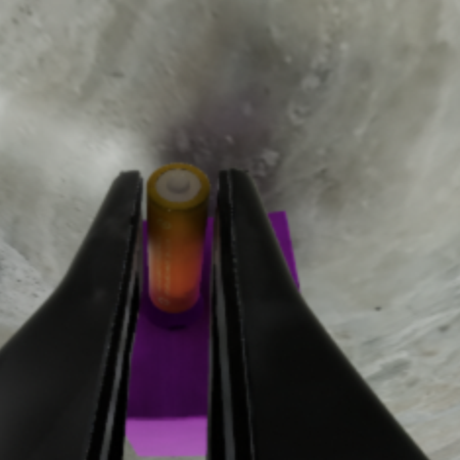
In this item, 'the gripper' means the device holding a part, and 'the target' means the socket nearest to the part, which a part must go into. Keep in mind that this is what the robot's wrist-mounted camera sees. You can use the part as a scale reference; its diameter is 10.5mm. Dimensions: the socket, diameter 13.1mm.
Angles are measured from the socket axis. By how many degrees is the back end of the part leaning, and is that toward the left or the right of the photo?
4°, toward the right.

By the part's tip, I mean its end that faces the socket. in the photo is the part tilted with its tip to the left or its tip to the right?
left

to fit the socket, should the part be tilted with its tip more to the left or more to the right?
right

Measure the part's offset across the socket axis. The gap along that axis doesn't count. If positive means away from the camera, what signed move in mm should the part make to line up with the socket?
-2.0 mm

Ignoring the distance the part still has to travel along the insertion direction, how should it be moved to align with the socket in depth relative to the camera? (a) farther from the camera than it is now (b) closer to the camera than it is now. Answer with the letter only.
b

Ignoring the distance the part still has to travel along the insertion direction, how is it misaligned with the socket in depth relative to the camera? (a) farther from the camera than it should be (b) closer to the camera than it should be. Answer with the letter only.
a
